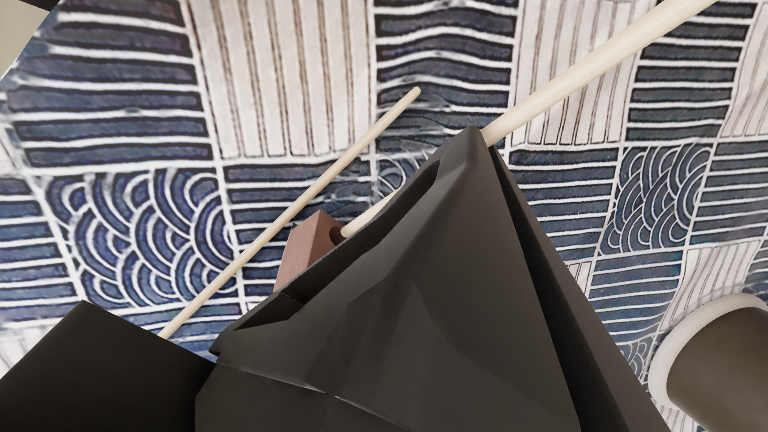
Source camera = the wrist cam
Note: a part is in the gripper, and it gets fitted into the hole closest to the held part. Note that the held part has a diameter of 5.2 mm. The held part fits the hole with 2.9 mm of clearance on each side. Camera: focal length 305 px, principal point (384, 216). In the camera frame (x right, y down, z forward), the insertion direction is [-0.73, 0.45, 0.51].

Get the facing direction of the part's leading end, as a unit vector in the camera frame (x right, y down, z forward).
[-0.57, 0.36, 0.74]
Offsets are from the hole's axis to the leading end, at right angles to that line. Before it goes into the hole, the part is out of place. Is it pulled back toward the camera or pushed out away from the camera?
Pushed out
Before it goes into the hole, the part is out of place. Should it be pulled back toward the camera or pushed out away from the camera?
Pulled back
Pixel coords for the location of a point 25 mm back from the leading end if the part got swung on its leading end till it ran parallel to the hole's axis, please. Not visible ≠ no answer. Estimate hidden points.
(384, 207)
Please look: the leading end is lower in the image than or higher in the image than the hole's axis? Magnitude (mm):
Higher, 0.1 mm
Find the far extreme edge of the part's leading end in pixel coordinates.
(348, 230)
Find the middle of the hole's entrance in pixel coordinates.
(338, 237)
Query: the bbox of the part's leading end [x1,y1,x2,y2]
[340, 227, 349, 237]
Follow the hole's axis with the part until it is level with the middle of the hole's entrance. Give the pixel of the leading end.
(342, 234)
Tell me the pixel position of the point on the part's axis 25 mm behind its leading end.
(374, 212)
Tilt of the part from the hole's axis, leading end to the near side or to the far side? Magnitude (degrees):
Far side, 16 degrees
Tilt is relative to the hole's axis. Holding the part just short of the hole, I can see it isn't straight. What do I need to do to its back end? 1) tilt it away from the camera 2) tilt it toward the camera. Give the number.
1
